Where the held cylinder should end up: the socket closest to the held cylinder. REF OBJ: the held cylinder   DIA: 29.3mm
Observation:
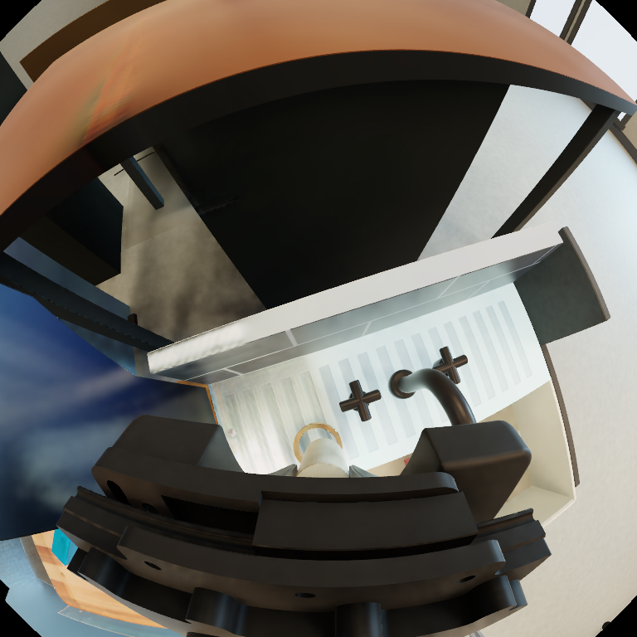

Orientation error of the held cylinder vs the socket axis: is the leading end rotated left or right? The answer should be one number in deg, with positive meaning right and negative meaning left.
0

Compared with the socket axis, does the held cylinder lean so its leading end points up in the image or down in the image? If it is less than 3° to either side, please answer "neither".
neither

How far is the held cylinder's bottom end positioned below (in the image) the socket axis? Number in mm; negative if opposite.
5

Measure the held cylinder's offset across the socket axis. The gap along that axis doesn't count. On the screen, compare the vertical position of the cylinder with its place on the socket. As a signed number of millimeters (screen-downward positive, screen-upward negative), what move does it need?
-5 mm

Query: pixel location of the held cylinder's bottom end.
[323, 456]

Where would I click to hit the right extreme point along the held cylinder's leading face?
[343, 456]

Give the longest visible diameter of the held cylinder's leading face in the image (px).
38

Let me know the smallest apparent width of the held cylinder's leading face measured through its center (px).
36

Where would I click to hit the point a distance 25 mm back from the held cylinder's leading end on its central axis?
[323, 463]

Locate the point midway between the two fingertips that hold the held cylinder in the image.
[320, 470]

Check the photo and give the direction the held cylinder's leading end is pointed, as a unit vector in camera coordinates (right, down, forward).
[0.02, 0.27, 0.96]

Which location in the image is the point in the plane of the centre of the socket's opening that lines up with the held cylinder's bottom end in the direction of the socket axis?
[324, 452]

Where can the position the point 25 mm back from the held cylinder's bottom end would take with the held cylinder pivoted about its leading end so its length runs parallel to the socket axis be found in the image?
[323, 462]

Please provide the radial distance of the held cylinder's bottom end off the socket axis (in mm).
7
